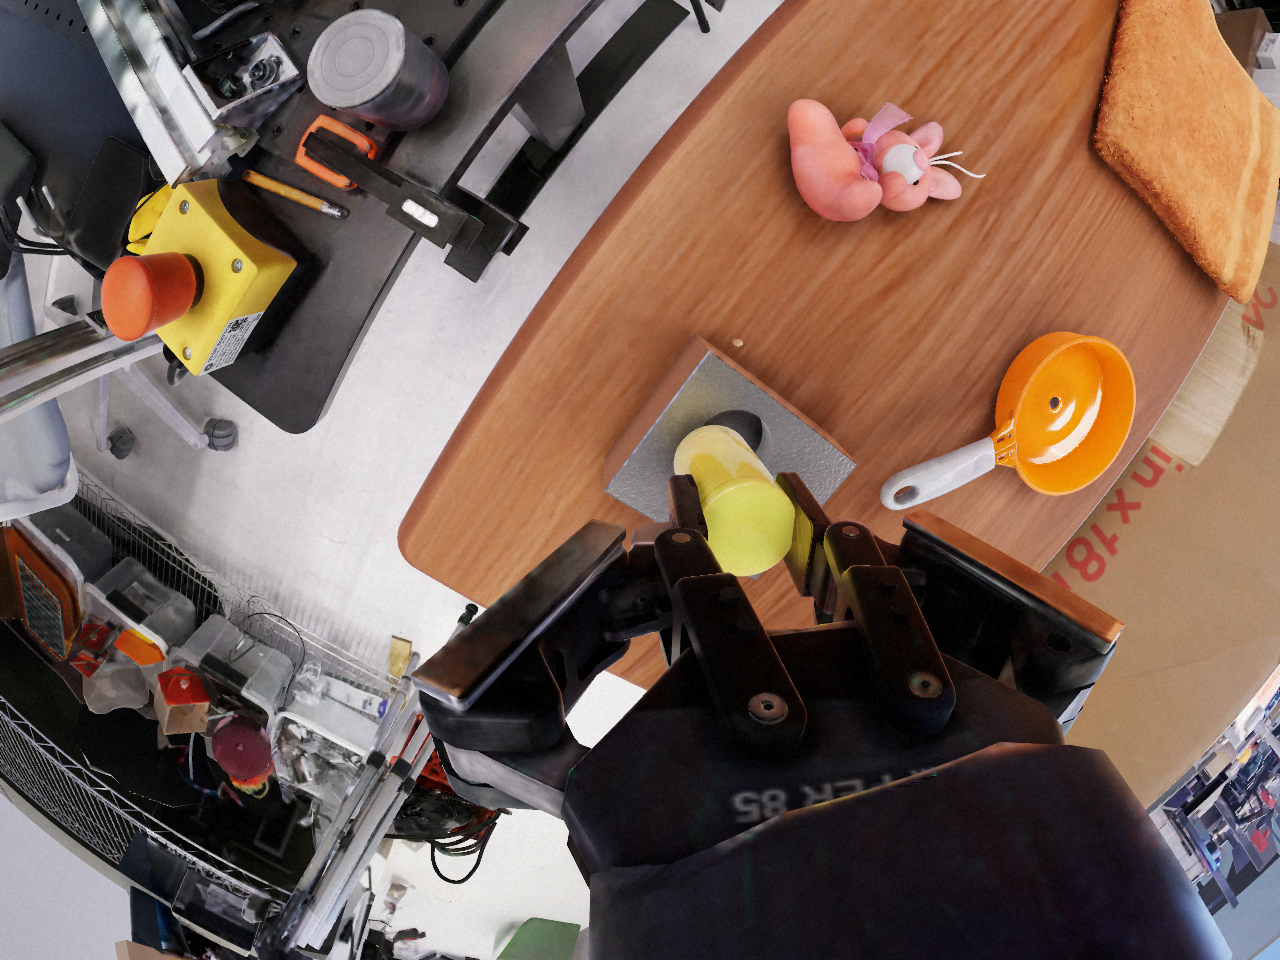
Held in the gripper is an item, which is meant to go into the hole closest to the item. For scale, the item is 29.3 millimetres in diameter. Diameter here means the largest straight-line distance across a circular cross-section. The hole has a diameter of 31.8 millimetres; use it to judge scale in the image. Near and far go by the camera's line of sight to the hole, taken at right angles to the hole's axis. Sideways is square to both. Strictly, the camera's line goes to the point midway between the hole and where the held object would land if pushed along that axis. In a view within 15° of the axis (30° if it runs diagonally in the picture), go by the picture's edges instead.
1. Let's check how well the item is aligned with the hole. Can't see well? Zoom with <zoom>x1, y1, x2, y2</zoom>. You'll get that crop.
<zoom>580, 350, 850, 620</zoom>
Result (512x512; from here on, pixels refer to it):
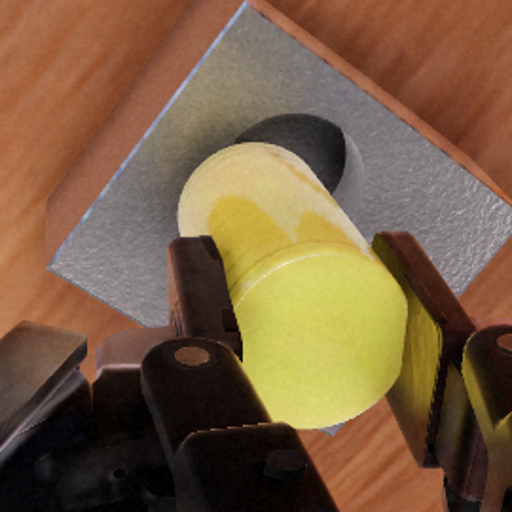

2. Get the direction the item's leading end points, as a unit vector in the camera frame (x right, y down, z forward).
[-0.04, -0.35, 0.94]

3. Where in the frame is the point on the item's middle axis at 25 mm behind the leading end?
x=274, y=258

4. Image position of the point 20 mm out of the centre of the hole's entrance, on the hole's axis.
x=311, y=227

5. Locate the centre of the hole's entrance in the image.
x=290, y=187

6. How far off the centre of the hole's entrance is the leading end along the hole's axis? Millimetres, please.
7.6 mm

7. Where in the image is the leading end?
x=250, y=212

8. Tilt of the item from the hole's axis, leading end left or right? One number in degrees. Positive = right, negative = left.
-2

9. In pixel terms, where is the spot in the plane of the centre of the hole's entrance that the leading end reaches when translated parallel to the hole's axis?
x=244, y=198

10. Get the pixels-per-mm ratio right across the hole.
4.8

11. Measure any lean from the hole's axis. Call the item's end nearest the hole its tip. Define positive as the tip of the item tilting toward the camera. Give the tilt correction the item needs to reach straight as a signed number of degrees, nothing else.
4

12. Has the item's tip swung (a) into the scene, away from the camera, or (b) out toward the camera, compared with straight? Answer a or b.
a

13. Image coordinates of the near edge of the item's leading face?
x=219, y=149

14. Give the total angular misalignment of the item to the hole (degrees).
5
